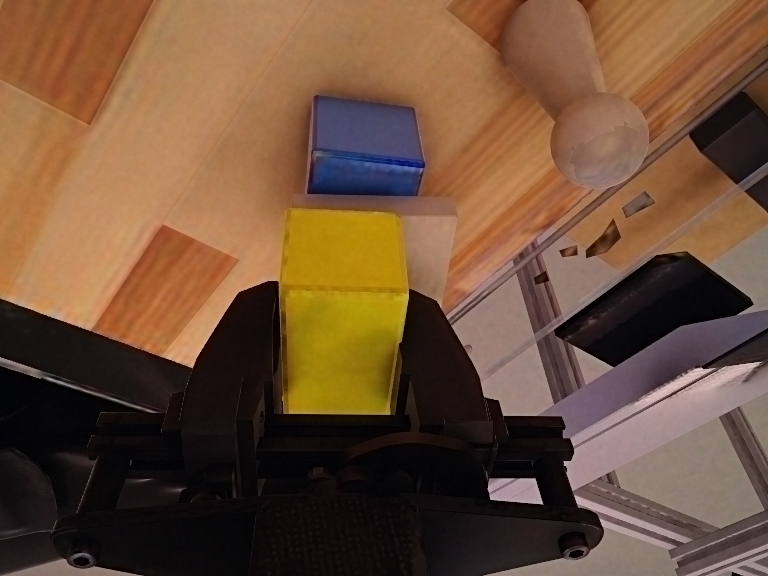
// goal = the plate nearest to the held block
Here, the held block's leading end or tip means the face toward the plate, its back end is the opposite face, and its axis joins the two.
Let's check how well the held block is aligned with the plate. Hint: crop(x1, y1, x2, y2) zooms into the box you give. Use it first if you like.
crop(160, 80, 570, 490)
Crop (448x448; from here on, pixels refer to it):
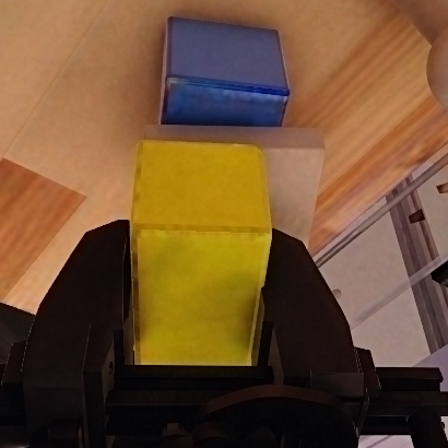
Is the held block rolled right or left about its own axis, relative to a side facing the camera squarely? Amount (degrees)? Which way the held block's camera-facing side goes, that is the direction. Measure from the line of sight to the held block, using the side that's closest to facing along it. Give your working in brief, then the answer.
Across its leading end, its midline runs from (139, 233) to (251, 236)
Square to the camera, that would run from (139, 235) to (251, 235)
So it's rolled about 2° right
Answer: right, 2 degrees
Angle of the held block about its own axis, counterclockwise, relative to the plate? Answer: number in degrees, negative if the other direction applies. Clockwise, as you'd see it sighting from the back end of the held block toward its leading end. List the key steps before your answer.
Across its leading end, its midline runs from (139, 233) to (251, 236)
Matched to the plate, that would run from (139, 234) to (251, 235)
So it's rolled about 1° clockwise
Answer: -1
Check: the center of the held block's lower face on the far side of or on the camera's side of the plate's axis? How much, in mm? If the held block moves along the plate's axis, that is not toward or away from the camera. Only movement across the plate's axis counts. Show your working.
Leading end at (195, 235), plate at (230, 216)
Gap along the axis ≈ 4.7 mm
Pushed straight on, it lands at (195, 221)
Its miss has a component of 3.7 px away from the camera
Scale that way ≈ 2.76 px/mm
Offset = 3.7 / 2.76 = 1.3 mm
Answer: far side, 1.3 mm
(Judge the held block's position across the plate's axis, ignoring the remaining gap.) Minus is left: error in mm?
-9.0 mm
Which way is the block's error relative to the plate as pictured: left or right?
Left
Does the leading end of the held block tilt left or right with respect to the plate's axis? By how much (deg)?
0 degrees
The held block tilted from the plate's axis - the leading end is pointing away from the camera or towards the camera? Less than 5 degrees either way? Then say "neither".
neither
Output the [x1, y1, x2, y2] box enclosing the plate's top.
[141, 145, 328, 275]
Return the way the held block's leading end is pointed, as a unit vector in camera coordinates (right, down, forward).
[-0.05, -0.70, 0.71]
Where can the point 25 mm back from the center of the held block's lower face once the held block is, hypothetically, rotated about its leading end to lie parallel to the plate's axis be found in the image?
(196, 314)
